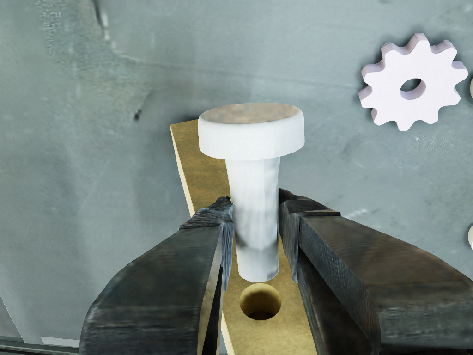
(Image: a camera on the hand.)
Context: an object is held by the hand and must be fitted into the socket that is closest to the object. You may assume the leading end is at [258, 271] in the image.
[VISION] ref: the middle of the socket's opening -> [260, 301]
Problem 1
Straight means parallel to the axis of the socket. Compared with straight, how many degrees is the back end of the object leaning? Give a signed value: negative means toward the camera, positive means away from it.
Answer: +21°
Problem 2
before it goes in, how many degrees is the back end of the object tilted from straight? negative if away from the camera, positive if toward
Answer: -21°
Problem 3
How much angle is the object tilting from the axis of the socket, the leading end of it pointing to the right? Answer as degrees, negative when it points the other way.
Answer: +1
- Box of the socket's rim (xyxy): [239, 283, 281, 320]
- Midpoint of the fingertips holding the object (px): [254, 201]
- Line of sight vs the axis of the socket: 32°
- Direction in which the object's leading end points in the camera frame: [0.06, 0.93, 0.35]
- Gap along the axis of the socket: 0.0193 m
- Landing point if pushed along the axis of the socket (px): [259, 302]
